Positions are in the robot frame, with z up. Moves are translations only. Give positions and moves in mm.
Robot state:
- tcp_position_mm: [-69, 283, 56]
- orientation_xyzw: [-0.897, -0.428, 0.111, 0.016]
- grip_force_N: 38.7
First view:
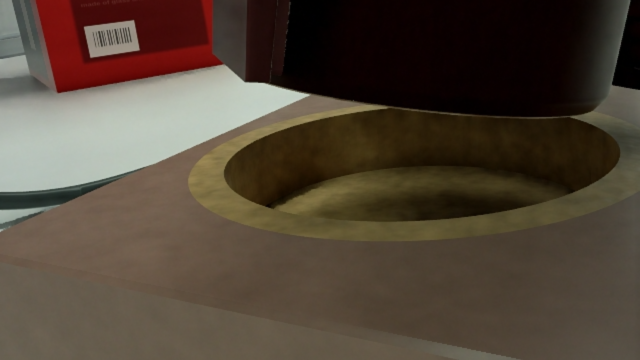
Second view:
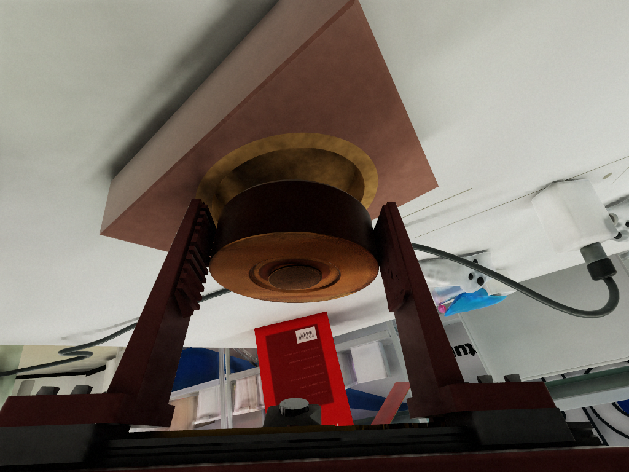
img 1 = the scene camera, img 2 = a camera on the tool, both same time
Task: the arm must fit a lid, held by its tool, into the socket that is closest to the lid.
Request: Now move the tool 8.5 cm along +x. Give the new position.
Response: [16, 283, 56]
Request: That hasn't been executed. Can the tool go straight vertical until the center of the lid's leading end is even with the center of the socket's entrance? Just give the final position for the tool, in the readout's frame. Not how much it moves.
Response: [-69, 283, 41]
